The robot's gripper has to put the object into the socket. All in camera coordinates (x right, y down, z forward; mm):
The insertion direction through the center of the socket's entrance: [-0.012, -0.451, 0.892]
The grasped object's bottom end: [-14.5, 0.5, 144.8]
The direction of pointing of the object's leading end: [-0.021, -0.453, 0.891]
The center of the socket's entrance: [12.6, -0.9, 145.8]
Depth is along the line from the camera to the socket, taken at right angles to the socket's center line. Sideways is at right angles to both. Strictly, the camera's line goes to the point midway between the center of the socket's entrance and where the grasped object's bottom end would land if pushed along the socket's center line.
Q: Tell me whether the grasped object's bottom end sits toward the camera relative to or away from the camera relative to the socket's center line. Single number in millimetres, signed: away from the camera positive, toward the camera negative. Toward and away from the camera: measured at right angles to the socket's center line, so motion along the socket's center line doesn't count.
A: 0.6
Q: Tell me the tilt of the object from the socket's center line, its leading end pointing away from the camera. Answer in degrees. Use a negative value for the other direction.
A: 0
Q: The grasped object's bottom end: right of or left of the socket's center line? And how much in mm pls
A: 27.1 mm left
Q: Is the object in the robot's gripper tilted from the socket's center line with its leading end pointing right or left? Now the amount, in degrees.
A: 1° left
